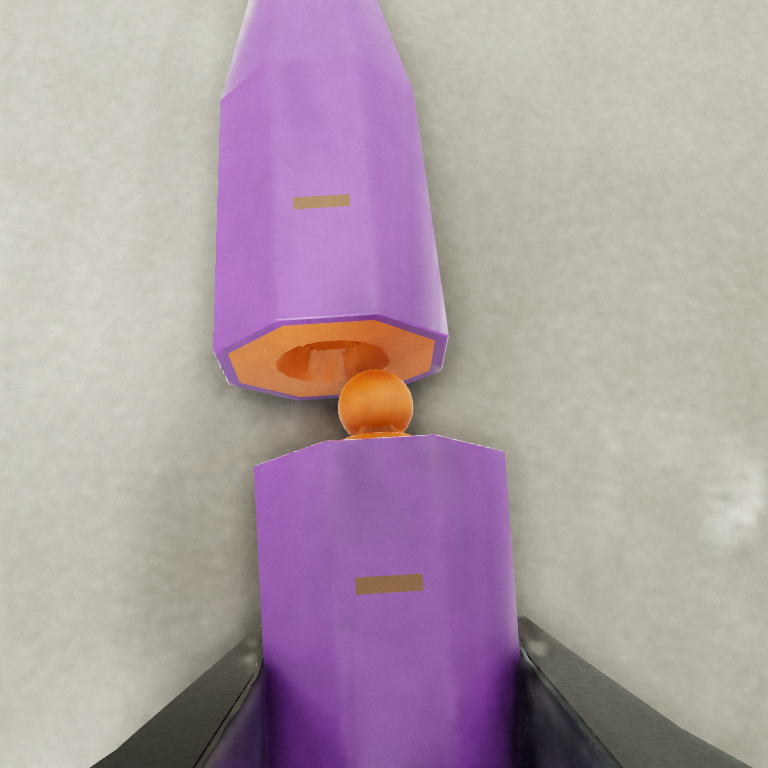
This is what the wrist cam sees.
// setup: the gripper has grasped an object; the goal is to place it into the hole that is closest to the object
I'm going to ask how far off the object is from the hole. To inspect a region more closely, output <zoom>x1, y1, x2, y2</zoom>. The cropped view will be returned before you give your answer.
<zoom>240, 240, 660, 660</zoom>
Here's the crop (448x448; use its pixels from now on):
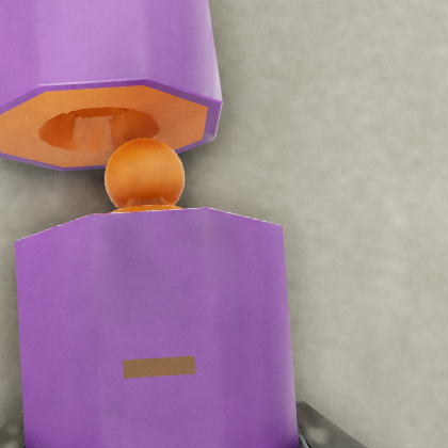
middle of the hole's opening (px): (99, 129)
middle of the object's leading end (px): (142, 140)
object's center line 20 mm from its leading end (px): (151, 282)
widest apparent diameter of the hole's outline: 117 px
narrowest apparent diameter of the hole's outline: 41 px
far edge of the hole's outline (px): (102, 149)
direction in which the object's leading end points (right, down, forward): [-0.06, -0.94, 0.33]
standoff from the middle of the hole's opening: 2.9 mm
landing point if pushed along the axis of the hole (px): (140, 121)
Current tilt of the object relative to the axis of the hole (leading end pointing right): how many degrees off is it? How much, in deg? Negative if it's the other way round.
0.6
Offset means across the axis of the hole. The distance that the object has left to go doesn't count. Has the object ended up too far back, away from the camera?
No
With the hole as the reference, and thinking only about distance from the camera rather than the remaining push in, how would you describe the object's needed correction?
Further from the camera
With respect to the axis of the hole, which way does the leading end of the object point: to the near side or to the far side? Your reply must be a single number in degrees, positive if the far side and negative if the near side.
0.7
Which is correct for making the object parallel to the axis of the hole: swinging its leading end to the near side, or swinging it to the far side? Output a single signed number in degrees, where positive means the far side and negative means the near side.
-0.7
